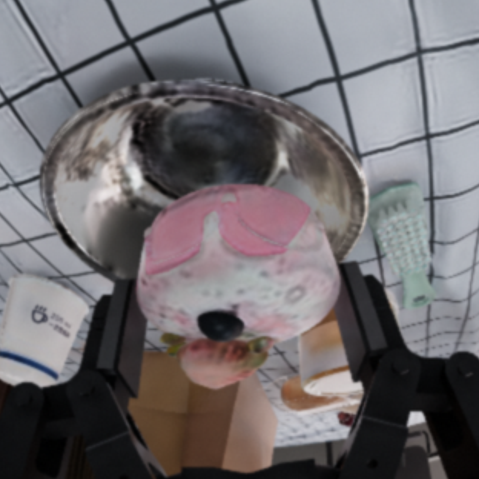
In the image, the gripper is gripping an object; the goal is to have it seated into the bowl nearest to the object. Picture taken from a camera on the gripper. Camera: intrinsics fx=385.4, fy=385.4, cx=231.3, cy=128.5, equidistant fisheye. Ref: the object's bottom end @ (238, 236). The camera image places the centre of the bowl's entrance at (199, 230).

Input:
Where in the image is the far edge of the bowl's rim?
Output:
(199, 303)
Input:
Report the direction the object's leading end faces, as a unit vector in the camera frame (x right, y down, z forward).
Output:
[-0.05, -0.64, 0.77]
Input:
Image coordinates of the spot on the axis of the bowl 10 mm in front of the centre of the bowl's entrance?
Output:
(197, 250)
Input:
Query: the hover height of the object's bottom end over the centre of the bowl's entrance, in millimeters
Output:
3.7 mm
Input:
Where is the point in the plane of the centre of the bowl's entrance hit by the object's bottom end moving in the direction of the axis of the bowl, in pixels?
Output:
(238, 228)
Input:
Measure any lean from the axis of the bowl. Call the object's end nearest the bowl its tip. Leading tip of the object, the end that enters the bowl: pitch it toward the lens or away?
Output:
Away
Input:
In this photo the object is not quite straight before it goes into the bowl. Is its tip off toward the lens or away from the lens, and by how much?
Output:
Toward the lens, 3°
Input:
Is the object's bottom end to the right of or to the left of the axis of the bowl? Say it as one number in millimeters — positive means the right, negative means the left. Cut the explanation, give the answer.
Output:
15.3
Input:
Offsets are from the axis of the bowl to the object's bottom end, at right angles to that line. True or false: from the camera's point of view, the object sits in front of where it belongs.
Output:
True
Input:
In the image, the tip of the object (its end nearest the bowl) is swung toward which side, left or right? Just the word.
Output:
left
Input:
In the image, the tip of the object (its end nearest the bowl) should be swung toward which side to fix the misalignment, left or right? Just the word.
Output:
right
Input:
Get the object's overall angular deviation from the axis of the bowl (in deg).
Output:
6°
